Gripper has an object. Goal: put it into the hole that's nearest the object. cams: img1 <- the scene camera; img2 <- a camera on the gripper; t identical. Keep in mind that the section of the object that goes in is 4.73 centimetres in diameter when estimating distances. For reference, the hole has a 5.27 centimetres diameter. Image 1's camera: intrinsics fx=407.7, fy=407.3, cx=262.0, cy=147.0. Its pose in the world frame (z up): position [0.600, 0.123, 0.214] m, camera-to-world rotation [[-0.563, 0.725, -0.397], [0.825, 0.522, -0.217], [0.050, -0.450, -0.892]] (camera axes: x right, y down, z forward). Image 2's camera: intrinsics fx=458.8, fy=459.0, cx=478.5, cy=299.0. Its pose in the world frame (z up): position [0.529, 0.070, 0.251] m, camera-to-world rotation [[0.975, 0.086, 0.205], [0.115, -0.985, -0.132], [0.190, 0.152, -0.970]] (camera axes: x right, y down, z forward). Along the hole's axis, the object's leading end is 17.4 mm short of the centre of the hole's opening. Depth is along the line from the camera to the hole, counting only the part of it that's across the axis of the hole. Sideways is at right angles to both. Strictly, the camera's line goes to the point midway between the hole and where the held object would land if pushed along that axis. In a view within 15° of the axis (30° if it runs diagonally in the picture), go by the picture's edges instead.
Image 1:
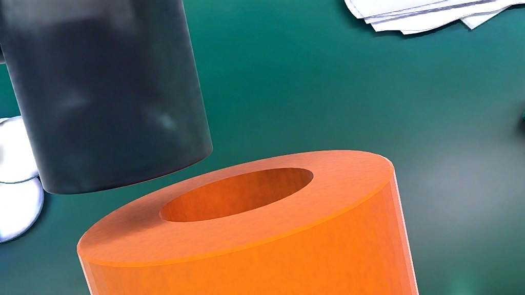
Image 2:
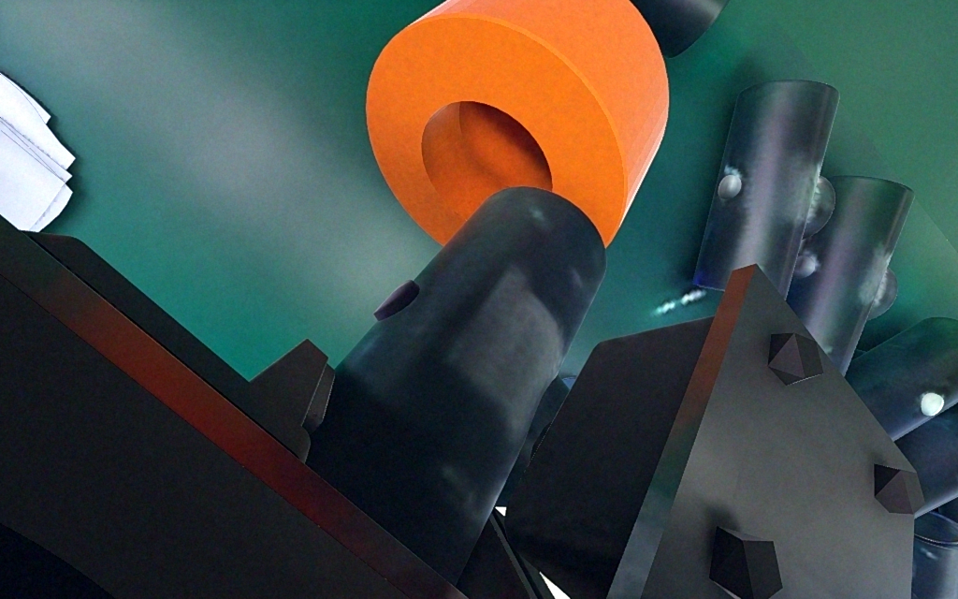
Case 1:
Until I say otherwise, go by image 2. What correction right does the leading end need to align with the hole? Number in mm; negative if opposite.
-30.4
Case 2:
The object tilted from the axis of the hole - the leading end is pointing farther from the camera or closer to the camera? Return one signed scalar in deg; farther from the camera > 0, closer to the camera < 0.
4
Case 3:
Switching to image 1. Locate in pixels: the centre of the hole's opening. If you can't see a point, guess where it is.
(236, 191)
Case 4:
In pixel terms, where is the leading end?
(134, 169)
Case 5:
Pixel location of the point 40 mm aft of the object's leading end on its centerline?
(99, 29)
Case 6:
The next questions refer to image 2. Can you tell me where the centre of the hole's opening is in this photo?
(483, 173)
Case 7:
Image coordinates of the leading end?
(538, 247)
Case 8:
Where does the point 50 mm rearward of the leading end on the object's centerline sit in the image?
(466, 354)
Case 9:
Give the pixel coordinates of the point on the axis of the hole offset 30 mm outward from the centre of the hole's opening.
(441, 223)
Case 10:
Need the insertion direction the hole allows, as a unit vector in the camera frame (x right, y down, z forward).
[0.47, -0.69, 0.55]
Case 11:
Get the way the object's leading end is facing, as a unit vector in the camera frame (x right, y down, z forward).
[0.46, -0.64, 0.61]
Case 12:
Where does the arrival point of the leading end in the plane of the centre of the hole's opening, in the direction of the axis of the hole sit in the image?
(557, 216)
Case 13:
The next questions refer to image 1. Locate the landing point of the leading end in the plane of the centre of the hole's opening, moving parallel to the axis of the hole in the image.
(150, 225)
